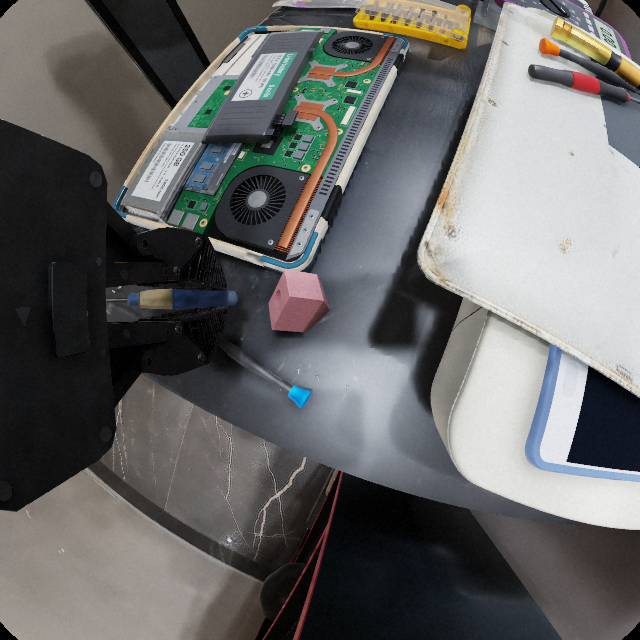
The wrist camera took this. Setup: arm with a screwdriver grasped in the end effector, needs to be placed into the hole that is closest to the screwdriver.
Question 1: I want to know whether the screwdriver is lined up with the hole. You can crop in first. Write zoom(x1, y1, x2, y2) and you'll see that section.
zoom(180, 240, 320, 380)
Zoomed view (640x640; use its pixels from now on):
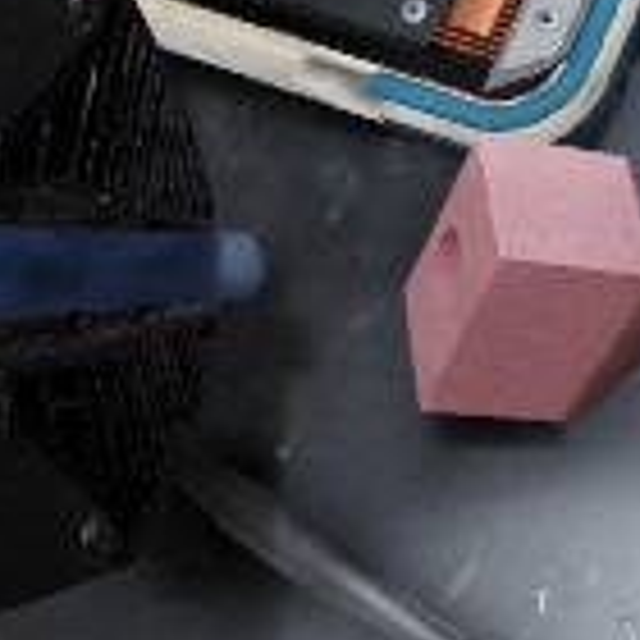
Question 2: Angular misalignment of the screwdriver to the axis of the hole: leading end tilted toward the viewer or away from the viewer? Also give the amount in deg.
3 degrees away
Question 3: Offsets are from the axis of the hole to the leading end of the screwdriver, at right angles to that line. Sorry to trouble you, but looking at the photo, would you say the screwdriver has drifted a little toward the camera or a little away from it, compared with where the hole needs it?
away
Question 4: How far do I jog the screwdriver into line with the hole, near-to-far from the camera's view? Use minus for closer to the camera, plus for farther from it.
-8.2 mm
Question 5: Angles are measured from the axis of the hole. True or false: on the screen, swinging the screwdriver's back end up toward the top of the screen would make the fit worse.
False
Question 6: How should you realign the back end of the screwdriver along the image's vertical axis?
Tilt it up
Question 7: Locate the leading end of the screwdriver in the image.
[262, 266]
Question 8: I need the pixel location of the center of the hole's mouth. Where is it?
[445, 271]
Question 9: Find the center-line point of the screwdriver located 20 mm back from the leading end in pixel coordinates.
[129, 267]
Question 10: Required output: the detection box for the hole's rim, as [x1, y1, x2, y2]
[431, 228, 460, 314]
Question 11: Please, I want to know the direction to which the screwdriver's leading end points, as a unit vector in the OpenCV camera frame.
[0.87, -0.03, 0.49]
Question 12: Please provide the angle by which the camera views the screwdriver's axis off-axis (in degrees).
76
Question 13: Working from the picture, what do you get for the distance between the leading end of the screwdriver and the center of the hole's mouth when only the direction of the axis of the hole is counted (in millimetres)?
26.0
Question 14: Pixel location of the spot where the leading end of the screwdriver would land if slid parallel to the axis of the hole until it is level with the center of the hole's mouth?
[427, 284]
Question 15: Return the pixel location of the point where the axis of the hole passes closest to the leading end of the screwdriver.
[274, 251]
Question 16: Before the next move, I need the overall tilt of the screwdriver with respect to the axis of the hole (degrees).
7
